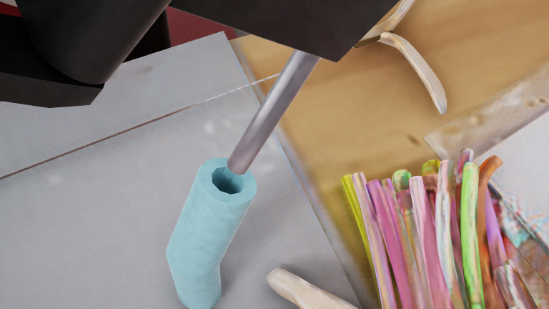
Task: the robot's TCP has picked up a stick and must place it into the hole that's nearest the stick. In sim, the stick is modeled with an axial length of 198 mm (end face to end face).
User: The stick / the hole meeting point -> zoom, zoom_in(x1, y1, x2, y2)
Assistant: zoom_in(150, 80, 310, 240)
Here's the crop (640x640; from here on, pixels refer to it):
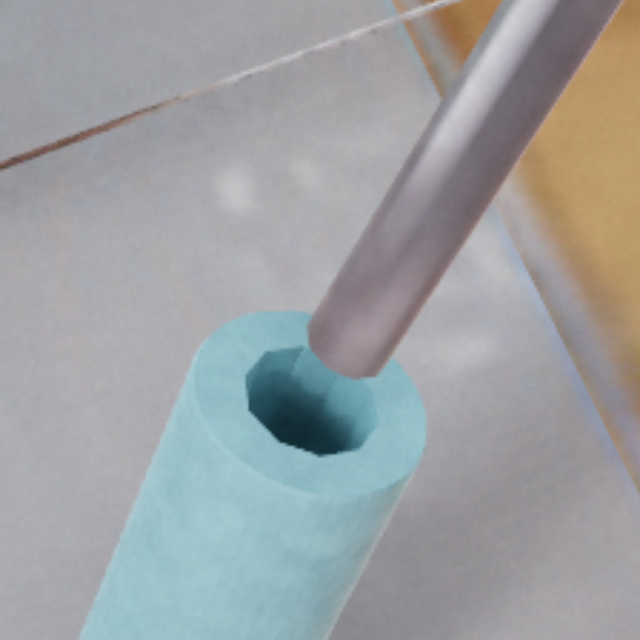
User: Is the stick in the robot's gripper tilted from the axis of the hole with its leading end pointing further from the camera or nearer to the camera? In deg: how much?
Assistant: 2 deg further
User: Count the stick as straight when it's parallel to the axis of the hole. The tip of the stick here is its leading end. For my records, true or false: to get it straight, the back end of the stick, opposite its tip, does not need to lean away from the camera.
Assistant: False
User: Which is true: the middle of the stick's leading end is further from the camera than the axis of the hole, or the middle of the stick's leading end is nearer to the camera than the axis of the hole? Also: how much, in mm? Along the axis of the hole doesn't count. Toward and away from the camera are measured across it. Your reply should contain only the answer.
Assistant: 4.1 mm nearer
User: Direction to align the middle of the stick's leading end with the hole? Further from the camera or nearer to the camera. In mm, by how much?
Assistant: 4.1 mm further
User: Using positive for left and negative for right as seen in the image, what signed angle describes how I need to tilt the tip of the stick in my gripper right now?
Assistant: -5°
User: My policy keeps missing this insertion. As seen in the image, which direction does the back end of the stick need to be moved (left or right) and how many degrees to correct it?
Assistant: Left, 5 degrees
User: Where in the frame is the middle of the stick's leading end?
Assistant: [347, 344]
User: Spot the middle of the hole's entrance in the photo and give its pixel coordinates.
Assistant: [312, 400]
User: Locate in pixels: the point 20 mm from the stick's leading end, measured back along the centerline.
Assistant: [452, 177]
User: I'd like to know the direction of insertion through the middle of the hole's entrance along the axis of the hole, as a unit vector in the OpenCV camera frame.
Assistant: [-0.35, 0.68, 0.65]
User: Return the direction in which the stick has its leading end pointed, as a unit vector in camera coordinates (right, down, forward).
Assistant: [-0.42, 0.62, 0.67]
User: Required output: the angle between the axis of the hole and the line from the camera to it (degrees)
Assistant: 46
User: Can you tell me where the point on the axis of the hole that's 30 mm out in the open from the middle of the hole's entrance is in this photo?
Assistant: [435, 136]
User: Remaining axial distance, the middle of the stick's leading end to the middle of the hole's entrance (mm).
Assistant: 11.1 mm
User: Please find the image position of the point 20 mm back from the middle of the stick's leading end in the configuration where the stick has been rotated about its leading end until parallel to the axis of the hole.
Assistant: [433, 160]
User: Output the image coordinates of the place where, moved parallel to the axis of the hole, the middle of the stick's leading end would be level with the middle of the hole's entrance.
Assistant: [304, 435]
